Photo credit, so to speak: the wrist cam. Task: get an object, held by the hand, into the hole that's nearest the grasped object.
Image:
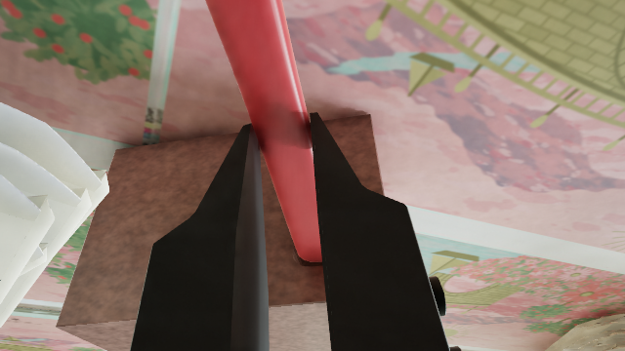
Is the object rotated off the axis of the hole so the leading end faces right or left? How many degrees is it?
left, 1 degree

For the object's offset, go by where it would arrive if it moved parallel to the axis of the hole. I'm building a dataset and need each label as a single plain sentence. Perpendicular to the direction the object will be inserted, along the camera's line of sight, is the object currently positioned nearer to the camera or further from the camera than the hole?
It is positioned nearer to the camera.

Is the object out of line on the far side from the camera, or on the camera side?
On the camera side, 3.8 mm.

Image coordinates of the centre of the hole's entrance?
x=321, y=250

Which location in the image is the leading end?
x=322, y=258

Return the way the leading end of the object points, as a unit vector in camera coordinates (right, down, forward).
[0.15, 0.60, 0.79]

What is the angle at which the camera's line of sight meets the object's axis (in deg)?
26 degrees

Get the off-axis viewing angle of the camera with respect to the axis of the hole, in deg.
28 degrees

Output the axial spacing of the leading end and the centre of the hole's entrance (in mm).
1.5 mm

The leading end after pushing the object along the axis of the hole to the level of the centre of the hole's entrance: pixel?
x=322, y=260

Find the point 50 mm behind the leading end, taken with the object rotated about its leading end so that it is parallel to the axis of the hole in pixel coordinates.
x=291, y=167

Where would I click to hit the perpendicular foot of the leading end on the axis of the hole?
x=320, y=248

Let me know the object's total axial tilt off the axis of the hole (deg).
1 degree
